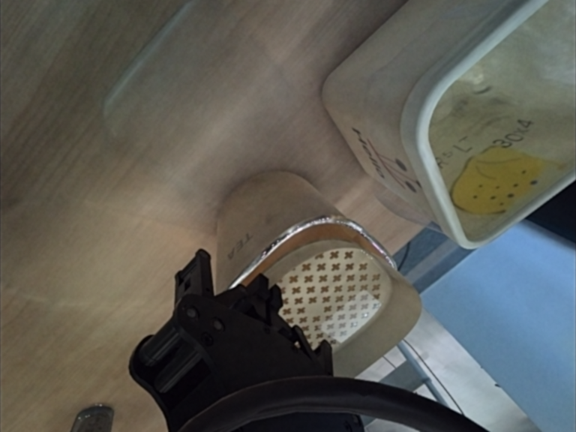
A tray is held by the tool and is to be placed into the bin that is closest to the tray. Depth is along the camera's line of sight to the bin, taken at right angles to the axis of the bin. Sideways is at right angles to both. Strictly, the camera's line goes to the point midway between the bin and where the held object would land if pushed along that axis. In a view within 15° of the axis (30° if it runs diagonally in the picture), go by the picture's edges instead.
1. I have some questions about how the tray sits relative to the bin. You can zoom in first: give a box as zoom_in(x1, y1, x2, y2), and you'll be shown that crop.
zoom_in(150, 130, 450, 430)
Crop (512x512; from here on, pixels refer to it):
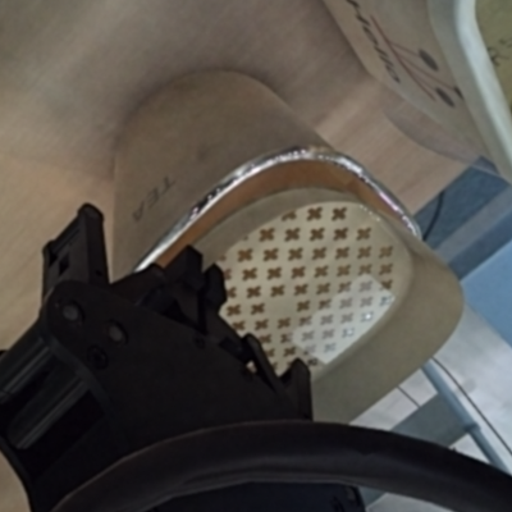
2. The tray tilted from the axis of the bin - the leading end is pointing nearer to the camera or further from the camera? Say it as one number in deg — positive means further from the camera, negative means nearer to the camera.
2.8
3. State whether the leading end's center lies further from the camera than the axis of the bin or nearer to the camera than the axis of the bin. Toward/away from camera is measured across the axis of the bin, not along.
Nearer
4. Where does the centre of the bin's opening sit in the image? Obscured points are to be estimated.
(278,295)
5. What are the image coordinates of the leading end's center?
(279,304)
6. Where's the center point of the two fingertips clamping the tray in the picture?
(187,270)
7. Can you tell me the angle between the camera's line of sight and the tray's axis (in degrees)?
52.2 degrees
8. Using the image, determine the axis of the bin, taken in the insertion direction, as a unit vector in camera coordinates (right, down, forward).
[-0.30, -0.49, 0.82]
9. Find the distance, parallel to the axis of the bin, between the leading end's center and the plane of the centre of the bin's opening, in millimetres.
9.5 mm
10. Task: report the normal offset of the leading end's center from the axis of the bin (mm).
6.6 mm
